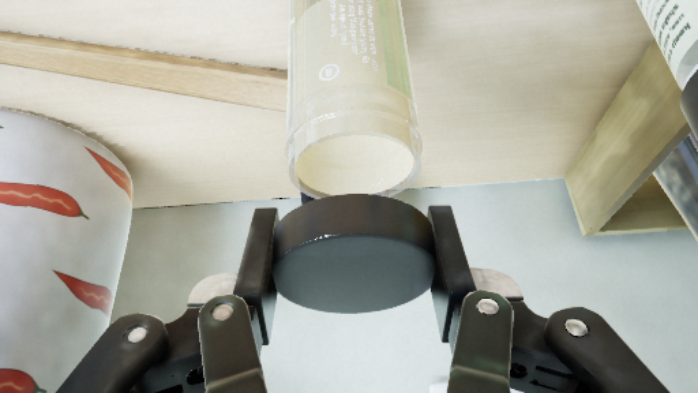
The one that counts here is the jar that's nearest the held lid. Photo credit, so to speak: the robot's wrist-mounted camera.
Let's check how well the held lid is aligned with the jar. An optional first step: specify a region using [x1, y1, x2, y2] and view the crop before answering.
[200, 40, 490, 330]
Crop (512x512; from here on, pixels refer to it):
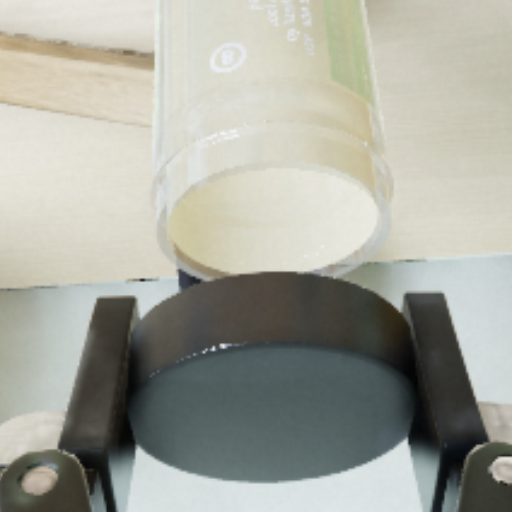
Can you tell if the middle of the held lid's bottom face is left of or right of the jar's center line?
Left
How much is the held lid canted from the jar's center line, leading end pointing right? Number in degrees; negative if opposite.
0
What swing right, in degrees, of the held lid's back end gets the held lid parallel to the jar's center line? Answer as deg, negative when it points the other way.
0
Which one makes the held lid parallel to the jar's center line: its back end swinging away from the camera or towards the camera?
Away
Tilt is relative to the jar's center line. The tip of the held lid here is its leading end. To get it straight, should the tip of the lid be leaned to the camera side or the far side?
Lean it 8° to the camera side.
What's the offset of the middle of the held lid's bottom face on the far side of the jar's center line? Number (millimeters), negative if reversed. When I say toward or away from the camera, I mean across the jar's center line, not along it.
-0.5
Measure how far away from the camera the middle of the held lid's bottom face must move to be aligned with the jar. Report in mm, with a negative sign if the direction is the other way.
0.5
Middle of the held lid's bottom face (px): (270, 357)
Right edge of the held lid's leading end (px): (413, 350)
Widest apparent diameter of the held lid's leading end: 288 px
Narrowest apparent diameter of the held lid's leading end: 153 px
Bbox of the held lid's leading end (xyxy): [126, 269, 413, 424]
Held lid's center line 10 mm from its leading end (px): (272, 407)
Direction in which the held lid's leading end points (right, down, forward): [-0.03, -0.79, 0.61]
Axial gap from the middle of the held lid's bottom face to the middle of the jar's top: 26.4 mm
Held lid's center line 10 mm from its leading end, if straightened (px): (273, 410)
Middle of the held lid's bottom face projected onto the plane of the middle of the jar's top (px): (263, 232)
